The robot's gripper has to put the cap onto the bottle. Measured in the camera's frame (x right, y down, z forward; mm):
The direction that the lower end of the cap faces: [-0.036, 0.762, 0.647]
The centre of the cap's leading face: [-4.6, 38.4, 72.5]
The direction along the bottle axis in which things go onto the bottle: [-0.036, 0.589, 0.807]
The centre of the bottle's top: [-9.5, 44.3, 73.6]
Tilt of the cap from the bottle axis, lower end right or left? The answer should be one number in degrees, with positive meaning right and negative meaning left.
0
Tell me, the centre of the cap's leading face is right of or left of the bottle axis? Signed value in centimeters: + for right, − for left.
0.47
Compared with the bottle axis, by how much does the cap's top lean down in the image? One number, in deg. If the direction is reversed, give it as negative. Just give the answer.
-14
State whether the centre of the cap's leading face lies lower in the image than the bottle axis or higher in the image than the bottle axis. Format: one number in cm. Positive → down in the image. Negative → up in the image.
-0.41
